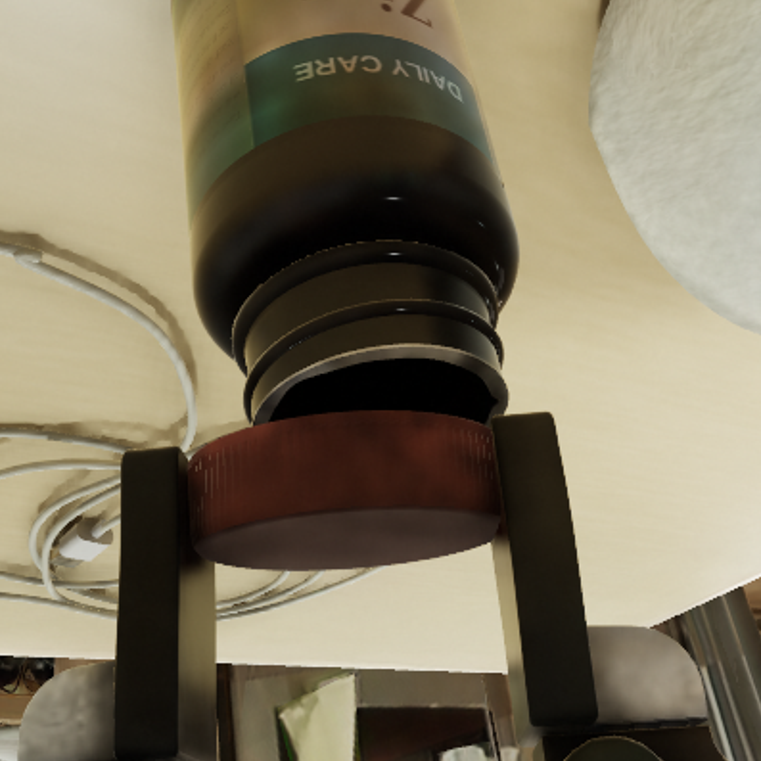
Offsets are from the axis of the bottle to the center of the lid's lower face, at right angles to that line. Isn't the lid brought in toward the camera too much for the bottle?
Yes

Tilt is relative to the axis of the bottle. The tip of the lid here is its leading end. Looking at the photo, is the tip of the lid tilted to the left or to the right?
To the right.

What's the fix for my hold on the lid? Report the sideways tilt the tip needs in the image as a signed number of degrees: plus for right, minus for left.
-4°

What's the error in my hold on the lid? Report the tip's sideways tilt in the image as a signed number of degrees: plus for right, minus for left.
4°

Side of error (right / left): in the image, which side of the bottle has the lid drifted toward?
Left

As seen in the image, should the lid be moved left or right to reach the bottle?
Right

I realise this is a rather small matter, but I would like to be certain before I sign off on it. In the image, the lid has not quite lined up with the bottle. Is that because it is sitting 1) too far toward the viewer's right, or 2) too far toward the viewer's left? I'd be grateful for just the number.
2

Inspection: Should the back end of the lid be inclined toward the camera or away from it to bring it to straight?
The back end should be inclined 12° toward the camera.
